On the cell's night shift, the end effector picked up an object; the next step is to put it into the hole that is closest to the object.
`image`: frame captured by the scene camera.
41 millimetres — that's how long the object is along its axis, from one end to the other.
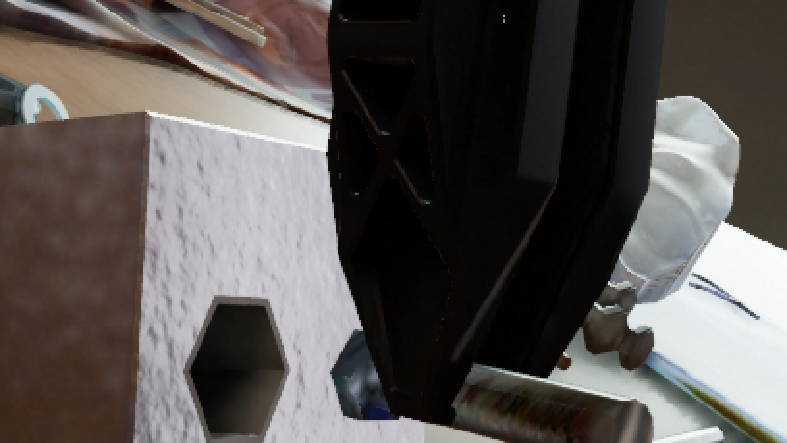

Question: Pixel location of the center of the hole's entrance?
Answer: (239, 370)
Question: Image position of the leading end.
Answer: (365, 372)
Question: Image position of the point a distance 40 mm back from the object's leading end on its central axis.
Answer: (626, 434)
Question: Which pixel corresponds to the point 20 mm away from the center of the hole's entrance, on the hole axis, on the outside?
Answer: (376, 372)
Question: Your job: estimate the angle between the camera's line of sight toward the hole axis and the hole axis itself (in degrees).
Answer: 49°
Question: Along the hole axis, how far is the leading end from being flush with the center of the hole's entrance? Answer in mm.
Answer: 12.4 mm
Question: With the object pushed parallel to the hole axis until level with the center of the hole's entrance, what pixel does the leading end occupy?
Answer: (284, 371)
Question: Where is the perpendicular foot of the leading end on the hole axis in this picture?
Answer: (322, 371)
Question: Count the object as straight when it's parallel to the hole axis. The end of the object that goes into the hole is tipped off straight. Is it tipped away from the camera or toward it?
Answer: away
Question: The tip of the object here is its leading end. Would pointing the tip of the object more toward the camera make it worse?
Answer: No
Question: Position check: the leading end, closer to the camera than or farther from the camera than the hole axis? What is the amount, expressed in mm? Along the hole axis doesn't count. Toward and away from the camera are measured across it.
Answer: Farther, 8.3 mm
